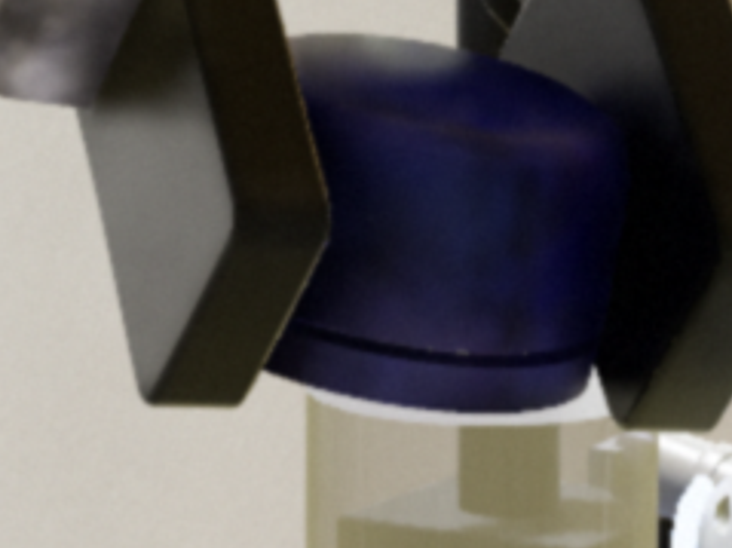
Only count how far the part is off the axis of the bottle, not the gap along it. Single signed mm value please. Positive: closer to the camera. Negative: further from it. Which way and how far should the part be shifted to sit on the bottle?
-8.2

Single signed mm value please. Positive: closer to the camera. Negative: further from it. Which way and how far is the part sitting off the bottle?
8.2

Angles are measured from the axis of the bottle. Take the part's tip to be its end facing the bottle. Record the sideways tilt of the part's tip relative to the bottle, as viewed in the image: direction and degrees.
Left, 10.7°

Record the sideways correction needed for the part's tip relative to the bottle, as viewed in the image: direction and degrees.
Right, 10.7°

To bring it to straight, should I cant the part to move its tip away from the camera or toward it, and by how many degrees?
Tip toward the camera, 5.0°

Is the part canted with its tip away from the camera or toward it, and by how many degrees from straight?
Tip away from the camera, 5.0°

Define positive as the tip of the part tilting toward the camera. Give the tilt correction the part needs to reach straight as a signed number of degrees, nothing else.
5.0

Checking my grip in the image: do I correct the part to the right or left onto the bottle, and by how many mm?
Right, 7.4 mm

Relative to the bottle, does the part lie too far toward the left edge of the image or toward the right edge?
It lies too far toward the left edge.
